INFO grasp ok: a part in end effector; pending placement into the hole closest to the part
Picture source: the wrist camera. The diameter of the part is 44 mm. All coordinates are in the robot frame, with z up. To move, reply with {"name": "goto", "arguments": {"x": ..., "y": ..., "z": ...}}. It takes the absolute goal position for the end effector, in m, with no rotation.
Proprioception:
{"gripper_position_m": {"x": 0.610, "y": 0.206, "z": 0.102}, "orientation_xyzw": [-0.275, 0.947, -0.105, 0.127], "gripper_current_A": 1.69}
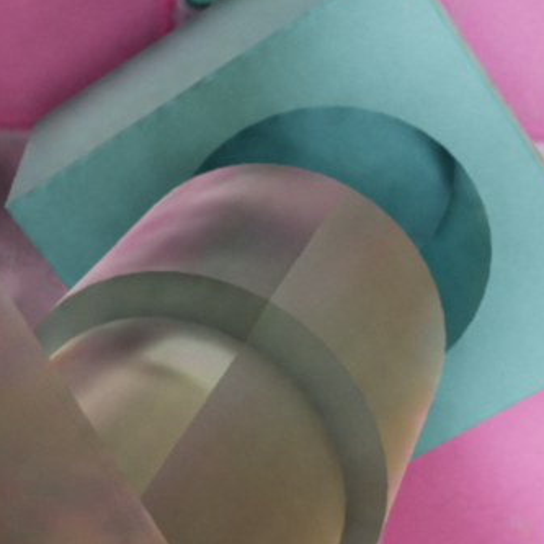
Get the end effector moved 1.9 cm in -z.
{"name": "goto", "arguments": {"x": 0.610, "y": 0.206, "z": 0.083}}
